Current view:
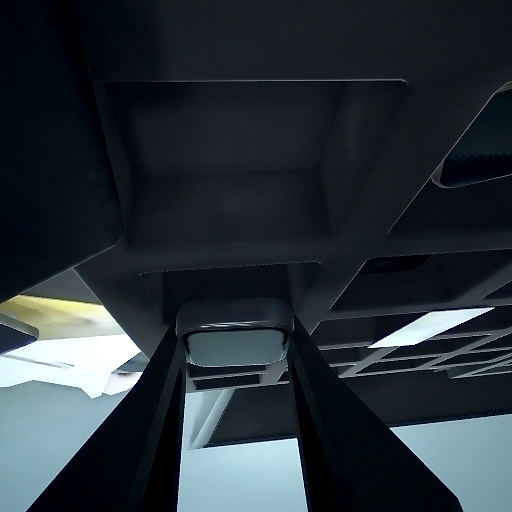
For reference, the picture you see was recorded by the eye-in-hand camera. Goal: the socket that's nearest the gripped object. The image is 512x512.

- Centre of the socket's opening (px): (230, 298)
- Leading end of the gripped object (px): (235, 318)
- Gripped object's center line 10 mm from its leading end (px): (236, 346)
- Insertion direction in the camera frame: [-0.10, -0.90, 0.42]
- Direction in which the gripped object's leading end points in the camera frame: [-0.05, -0.86, 0.50]
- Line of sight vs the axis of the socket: 71°
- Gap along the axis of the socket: 12.4 mm
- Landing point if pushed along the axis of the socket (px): (232, 285)

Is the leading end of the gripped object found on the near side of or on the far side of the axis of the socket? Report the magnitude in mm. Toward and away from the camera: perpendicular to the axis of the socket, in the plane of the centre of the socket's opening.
Near side, 13.7 mm

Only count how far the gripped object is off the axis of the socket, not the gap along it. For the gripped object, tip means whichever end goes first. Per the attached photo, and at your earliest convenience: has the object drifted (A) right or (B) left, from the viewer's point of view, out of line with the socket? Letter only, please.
A

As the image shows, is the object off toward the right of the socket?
Yes

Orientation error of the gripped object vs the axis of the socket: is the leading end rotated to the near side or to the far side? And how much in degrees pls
Far side, 5°

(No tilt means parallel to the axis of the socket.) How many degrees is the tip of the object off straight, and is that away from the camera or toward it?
5°, away from the camera

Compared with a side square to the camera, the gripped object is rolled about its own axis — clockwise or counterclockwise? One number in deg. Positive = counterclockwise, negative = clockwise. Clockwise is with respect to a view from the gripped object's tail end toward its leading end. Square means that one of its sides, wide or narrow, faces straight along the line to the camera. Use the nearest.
1

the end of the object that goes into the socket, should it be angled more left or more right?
left

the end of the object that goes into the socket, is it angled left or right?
right
